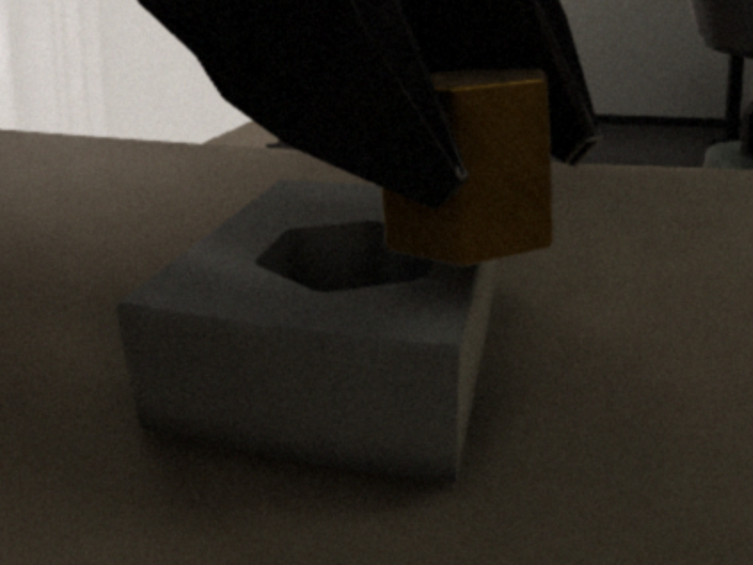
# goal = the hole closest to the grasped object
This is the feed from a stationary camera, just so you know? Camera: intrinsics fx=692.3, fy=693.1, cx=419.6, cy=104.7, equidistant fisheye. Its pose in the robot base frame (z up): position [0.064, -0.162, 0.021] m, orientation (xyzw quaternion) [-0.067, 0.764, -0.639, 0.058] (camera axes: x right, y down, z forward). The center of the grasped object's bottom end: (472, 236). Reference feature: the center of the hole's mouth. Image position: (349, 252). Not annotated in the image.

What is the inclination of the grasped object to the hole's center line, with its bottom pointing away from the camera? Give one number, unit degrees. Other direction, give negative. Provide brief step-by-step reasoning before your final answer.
If it were straight, the grasped object would be seen about 69° from end-on
It's seen about 72° from end-on
Its top leans 72 - 69 = 3° away from the camera, so its bottom points toward the camera
Answer: -3

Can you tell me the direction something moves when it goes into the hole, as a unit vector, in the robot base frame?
[0.00, 0.00, -1.00]

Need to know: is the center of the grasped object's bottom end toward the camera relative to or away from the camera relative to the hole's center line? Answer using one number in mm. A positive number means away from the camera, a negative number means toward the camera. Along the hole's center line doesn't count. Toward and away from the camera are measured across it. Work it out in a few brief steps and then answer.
Bottom at (472, 236), hole at (349, 252)
Gap along the axis ≈ 3.4 mm
Pushed straight in, it lands at (472, 261)
Its miss has a component of 10.4 px toward the camera
Scale that way ≈ 3.0 px/mm
Offset = 10.4 / 3.0 = 3.5 mm
Answer: -3.5

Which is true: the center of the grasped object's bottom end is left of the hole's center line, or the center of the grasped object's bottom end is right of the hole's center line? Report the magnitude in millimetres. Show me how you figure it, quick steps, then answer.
Bottom at (472, 236), hole at (349, 252)
Gap along the axis ≈ 3.4 mm
Pushed straight in, it lands at (472, 261)
Its miss has a component of 122.6 px right
Scale that way ≈ 7.79 px/mm
Offset = 122.6 / 7.79 = 15.7 mm
Answer: 15.7 mm right

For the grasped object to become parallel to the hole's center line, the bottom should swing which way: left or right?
Left

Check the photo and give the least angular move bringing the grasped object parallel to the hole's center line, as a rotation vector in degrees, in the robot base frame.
[-2, -4, 0]

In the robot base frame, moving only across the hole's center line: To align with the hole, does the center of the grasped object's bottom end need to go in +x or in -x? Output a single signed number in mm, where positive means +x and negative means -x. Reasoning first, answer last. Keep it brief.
Move right ≈ -15.7 mm, along [-0.98, -0.19, 0.00]
Move away from the camera ≈ 3.5 mm, along [0.19, -0.98, 0.00]
x: -15.7 × -0.98 + 3.5 × 0.19 = 16.1 mm
Answer: 16.1

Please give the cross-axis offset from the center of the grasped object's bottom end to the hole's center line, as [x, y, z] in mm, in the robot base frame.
[16.1, -0.4, 0.0]
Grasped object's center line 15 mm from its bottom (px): (466, 118)
